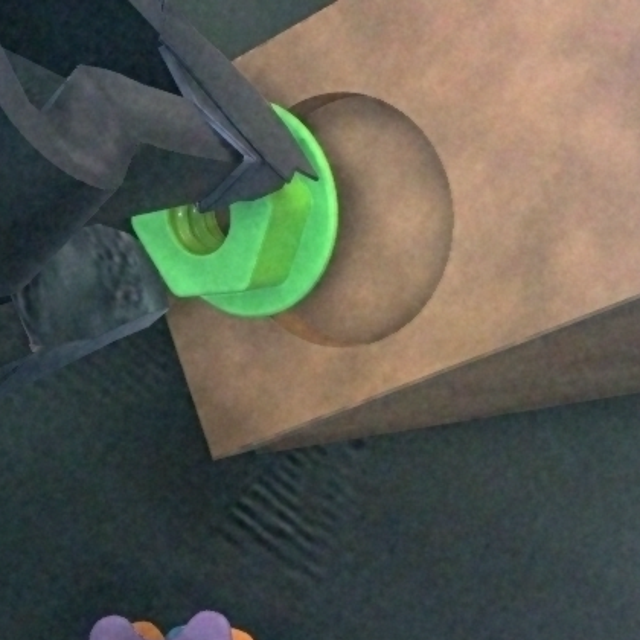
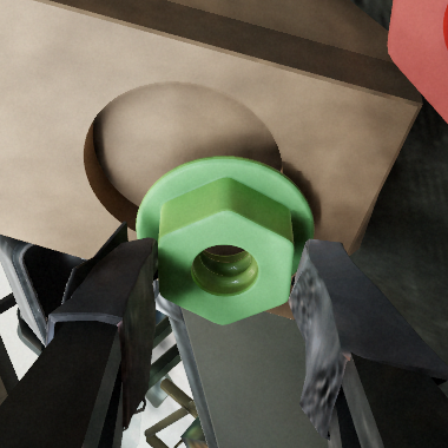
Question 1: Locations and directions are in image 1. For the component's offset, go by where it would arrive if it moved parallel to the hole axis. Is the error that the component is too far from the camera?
Yes
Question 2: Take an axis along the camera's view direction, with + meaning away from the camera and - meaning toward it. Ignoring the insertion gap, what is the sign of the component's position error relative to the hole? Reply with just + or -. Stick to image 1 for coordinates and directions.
+
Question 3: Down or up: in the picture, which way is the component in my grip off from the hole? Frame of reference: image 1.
up
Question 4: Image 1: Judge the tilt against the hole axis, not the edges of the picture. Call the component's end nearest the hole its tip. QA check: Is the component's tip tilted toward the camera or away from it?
The tip is tilted 4° toward the camera.
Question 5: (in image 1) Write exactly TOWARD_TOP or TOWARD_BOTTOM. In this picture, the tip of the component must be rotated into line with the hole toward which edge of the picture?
TOWARD_BOTTOM
